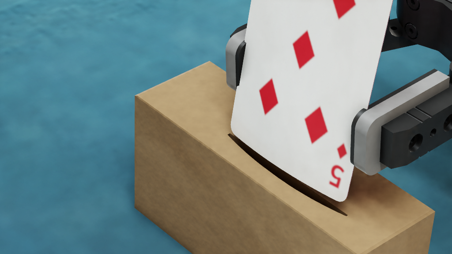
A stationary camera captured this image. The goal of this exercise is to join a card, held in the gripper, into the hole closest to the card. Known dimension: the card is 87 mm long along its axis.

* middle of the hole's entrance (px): (282, 175)
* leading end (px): (282, 167)
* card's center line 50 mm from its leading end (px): (310, 30)
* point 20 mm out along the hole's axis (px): (286, 127)
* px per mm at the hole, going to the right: 3.0
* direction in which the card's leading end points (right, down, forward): [-0.16, 0.88, 0.45]
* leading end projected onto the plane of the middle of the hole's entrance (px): (281, 175)
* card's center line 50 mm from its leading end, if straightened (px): (292, 41)
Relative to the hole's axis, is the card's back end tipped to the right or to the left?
right
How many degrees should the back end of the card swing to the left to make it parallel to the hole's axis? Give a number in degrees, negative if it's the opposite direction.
6
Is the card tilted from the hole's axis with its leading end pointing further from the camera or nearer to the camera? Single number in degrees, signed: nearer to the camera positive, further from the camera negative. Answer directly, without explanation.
10
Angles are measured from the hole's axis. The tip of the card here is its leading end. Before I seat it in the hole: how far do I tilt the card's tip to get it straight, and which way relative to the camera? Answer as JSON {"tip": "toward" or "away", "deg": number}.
{"tip": "away", "deg": 10}
